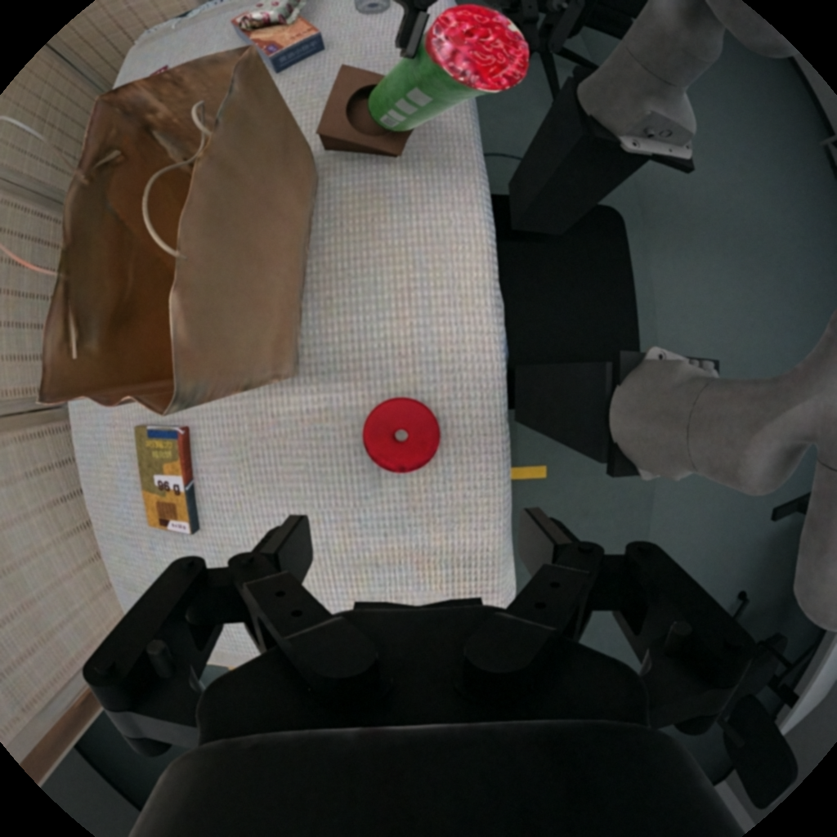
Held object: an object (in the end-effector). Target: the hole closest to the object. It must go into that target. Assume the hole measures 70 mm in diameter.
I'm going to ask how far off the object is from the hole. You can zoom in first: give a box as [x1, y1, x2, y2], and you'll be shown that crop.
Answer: [300, 0, 530, 230]
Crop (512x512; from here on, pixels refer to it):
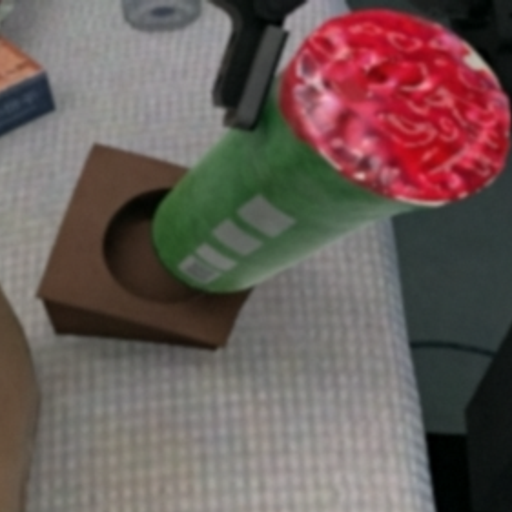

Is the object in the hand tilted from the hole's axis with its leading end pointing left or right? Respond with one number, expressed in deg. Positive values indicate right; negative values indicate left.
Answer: -8

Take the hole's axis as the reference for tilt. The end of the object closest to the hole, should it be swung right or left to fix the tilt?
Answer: It should be swung right.

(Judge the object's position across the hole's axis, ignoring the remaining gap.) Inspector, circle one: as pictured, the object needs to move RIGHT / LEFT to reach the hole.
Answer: Left

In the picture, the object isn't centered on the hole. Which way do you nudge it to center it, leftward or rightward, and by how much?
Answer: Leftward, 22.3 mm

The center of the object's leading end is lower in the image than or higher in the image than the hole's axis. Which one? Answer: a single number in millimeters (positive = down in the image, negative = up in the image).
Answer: -2.1

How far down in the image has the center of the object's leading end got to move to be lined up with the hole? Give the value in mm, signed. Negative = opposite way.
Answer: 2.1

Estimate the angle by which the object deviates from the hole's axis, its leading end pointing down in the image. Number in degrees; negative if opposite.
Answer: 7

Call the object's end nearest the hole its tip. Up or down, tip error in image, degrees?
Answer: Down 7°

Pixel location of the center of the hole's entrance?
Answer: [168, 245]

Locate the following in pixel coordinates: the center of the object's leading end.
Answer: [216, 236]

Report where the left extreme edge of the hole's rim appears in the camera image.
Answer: [102, 249]

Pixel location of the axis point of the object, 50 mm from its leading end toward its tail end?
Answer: [245, 213]

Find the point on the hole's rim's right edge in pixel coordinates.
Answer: [235, 243]

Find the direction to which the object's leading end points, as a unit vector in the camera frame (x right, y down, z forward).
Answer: [-0.31, -0.55, 0.78]

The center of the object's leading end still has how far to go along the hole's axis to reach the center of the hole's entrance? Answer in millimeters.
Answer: Unclear when looking along the axis: roughly 16 to 65 mm. A side view would settle it.

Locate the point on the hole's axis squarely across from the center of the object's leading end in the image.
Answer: [172, 241]

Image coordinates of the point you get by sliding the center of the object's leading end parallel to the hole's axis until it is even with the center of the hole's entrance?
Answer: [211, 240]

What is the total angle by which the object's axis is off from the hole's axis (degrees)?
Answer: 11 degrees
